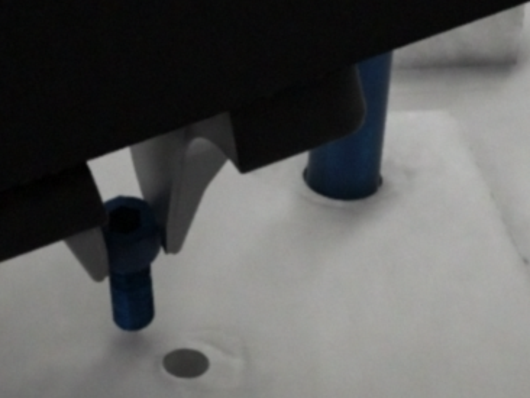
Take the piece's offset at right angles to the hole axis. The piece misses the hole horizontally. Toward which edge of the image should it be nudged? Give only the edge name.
right

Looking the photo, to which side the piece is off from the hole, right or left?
Left

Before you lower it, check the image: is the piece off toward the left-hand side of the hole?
Yes

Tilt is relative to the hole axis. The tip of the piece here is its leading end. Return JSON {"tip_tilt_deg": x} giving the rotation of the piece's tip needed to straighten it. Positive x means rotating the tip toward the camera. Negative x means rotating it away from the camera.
{"tip_tilt_deg": 12}

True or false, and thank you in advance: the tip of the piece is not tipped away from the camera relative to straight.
False

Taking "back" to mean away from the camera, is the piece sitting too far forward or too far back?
too far back

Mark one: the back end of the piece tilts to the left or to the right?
left

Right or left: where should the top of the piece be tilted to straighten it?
right

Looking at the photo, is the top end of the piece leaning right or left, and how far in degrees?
Left, 5°
